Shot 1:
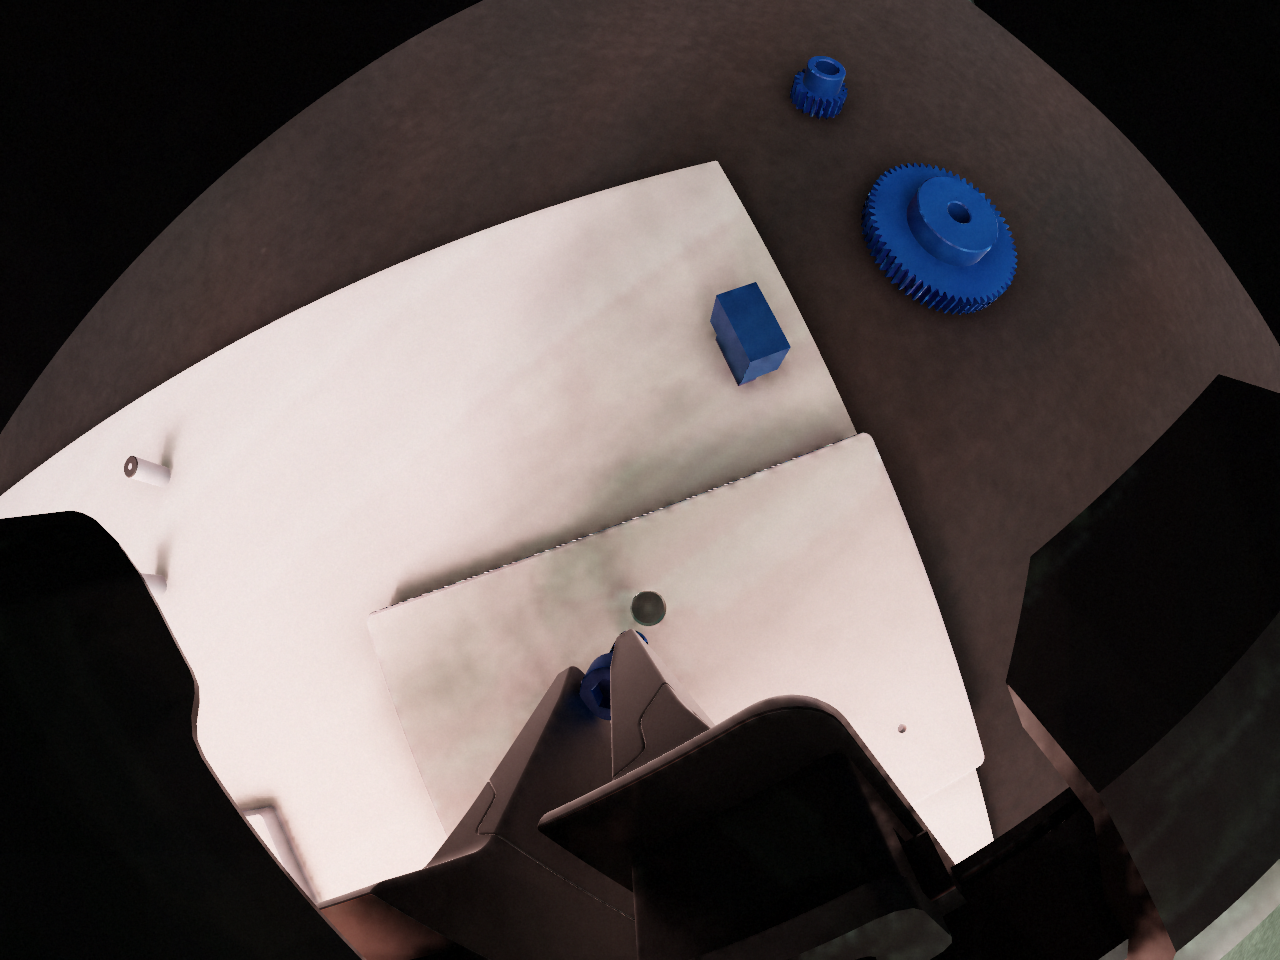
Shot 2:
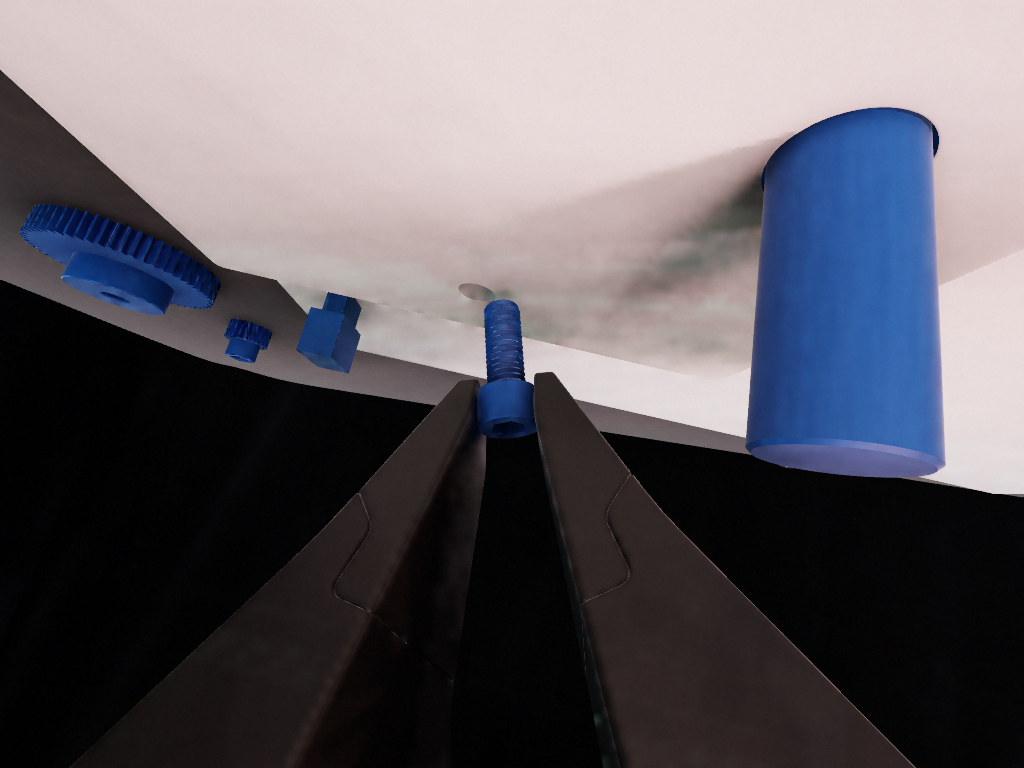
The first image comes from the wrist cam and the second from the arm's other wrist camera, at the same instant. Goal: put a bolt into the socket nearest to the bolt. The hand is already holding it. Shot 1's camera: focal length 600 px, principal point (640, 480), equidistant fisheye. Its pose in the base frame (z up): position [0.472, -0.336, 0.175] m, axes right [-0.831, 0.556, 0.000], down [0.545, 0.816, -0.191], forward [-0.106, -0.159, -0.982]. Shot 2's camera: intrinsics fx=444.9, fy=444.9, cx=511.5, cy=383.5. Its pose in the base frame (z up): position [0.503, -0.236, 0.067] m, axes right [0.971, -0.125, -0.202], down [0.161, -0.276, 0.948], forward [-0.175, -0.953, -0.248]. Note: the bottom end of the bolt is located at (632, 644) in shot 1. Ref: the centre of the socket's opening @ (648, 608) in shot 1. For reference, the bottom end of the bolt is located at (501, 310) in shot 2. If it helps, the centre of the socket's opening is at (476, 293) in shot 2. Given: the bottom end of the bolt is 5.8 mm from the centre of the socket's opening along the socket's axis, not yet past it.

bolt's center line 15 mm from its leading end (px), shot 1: (621, 668)
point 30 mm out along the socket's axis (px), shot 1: (650, 611)
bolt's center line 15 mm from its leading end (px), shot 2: (505, 369)
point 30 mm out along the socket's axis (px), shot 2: (447, 412)
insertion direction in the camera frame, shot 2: [0.20, -0.95, 0.25]
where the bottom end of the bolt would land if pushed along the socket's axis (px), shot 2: (507, 287)
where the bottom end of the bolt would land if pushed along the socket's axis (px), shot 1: (632, 642)

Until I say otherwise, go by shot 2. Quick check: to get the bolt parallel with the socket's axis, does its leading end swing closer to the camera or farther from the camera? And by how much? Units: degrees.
14 degrees closer

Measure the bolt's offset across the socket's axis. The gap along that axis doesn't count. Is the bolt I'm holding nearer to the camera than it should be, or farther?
It's nearer than it should be.

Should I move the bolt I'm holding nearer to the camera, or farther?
I should move it farther.

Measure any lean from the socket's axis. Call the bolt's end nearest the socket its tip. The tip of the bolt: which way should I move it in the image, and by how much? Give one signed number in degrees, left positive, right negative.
-13°

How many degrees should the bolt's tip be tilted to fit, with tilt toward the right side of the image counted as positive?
13°

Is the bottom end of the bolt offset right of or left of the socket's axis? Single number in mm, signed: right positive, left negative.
6.6

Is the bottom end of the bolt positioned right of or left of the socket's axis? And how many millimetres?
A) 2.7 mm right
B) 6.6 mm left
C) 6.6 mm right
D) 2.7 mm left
C
